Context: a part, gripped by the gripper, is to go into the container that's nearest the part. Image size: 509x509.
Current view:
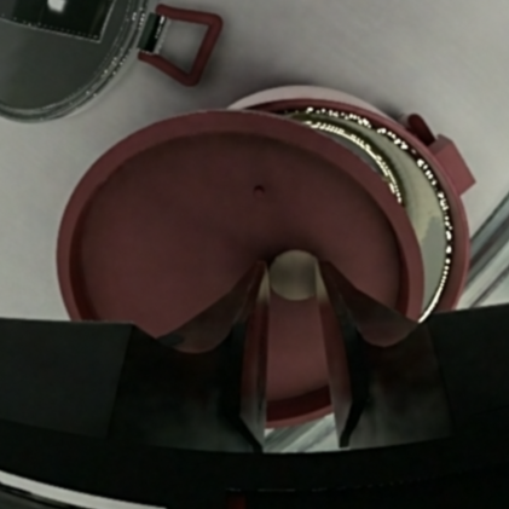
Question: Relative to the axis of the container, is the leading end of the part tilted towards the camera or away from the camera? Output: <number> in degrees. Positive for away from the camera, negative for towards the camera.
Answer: 0

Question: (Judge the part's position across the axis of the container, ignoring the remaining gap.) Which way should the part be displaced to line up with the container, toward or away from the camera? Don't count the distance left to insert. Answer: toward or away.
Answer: toward

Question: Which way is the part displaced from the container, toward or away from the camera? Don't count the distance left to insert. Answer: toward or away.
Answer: away

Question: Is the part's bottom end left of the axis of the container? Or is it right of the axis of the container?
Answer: left

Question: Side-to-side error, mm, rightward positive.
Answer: -26 mm

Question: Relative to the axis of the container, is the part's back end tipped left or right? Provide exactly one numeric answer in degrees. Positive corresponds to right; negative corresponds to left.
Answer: 1

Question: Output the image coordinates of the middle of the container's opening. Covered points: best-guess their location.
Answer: [302, 279]

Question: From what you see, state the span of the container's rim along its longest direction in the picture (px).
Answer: 328

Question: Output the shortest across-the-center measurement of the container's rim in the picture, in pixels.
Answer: 289

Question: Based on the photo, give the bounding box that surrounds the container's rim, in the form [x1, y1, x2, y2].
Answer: [137, 105, 465, 395]

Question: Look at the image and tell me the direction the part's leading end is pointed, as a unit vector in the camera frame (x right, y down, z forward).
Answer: [0.01, -0.39, 0.92]

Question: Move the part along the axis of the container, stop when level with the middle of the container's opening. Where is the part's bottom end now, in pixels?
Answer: [236, 284]
